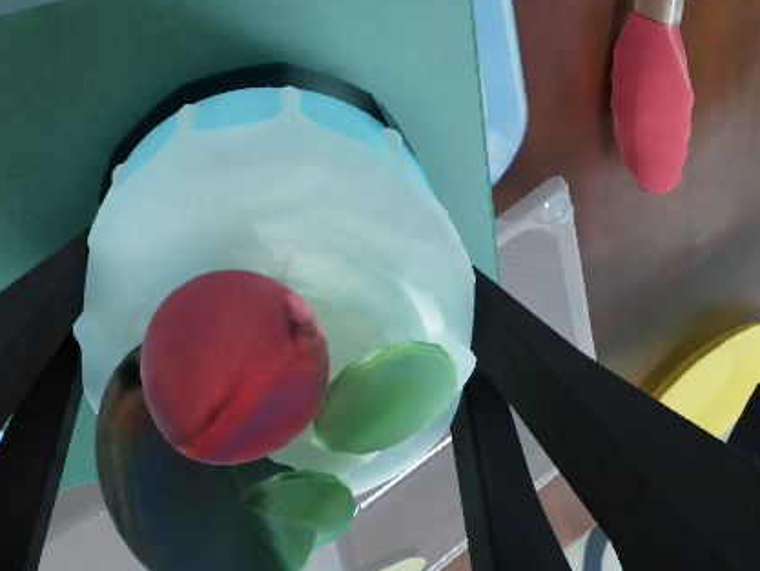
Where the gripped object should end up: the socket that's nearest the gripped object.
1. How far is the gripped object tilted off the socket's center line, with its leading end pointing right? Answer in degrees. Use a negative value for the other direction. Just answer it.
9.0
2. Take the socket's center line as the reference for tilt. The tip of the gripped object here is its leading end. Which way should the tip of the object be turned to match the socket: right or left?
Left
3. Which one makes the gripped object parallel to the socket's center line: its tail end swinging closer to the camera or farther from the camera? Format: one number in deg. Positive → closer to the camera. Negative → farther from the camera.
-4.2
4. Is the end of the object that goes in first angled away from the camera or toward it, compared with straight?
away
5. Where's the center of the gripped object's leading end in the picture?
(270, 245)
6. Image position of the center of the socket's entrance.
(262, 220)
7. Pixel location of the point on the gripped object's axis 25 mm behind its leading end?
(271, 322)
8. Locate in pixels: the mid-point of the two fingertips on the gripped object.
(274, 275)
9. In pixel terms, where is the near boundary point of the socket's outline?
(211, 71)
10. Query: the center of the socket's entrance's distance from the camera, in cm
16.5 cm
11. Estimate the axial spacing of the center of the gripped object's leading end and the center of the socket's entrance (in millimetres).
9
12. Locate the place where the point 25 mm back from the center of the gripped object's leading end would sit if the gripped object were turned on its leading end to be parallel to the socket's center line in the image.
(297, 324)
